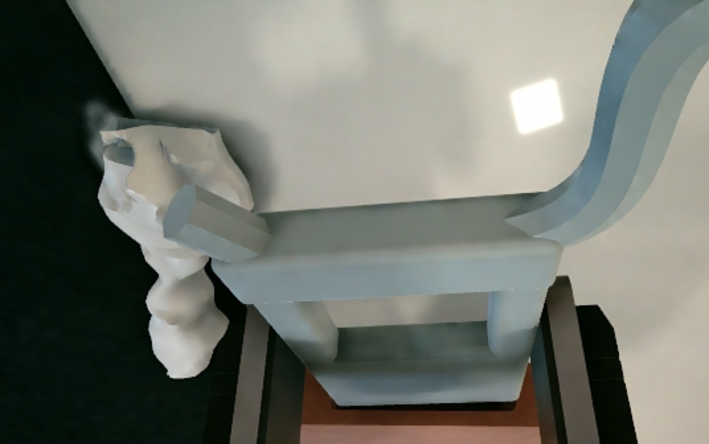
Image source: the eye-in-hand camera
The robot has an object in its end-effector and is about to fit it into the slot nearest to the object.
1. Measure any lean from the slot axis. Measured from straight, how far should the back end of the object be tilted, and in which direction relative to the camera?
8°, away from the camera
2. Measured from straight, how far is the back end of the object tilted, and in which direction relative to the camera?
8°, toward the camera
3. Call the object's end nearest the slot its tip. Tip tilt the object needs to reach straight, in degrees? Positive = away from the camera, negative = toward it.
-8°
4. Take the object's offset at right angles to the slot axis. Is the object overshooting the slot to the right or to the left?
right
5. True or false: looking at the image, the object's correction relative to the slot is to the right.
False
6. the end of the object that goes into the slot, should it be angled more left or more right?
left
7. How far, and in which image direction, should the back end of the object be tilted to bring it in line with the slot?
6° to the right
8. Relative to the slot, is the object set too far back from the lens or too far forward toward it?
Too far forward toward the lens, 2 mm.
